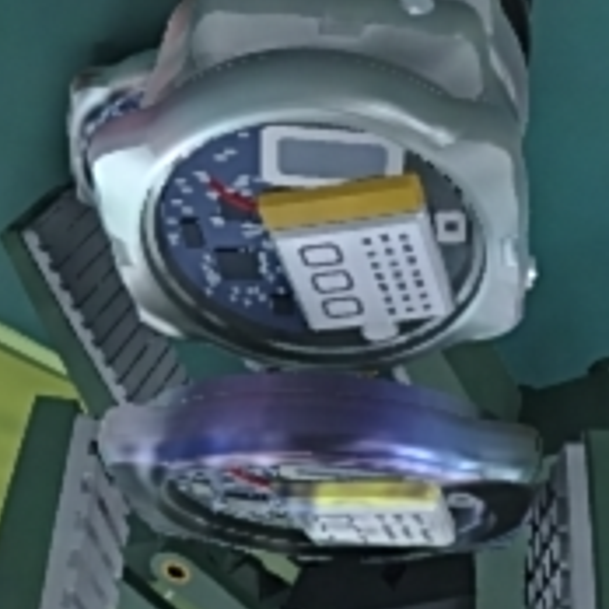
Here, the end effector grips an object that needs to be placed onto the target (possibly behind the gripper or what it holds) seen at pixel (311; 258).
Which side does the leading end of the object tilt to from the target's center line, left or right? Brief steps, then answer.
Leading end at (327, 440)
10 mm back along its center line: (322, 523)
If it were straight, that would be at (320, 514)
The difference has a component of 3.5 px right
At about 9.2 px/mm, that's 3.5 / 9.2 = 0.4 mm
Its back end leans asin(0.4 / 10) = 2° that way, so its leading end points left
So: left
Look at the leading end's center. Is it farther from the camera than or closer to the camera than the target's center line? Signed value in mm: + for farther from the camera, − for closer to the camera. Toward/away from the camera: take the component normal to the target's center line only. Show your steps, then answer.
Leading end at (327, 440), target at (311, 258)
Gap along the axis ≈ 10.2 mm
Pushed straight on, it lands at (334, 371)
Its miss has a component of 109.3 px farther from the camera
Scale that way ≈ 5.65 px/mm
Offset = 109.3 / 5.65 = 19.3 mm
So: 19.3
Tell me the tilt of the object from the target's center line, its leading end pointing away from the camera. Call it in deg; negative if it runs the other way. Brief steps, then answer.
If it were straight, the object would be seen about 56° from end-on
It's seen about 70° from end-on
Its back end leans 70 - 56 = 14° farther from the camera, so its leading end points closer to the camera
So: -14
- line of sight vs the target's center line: 46°
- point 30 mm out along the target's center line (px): (281, 495)
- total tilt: 15°
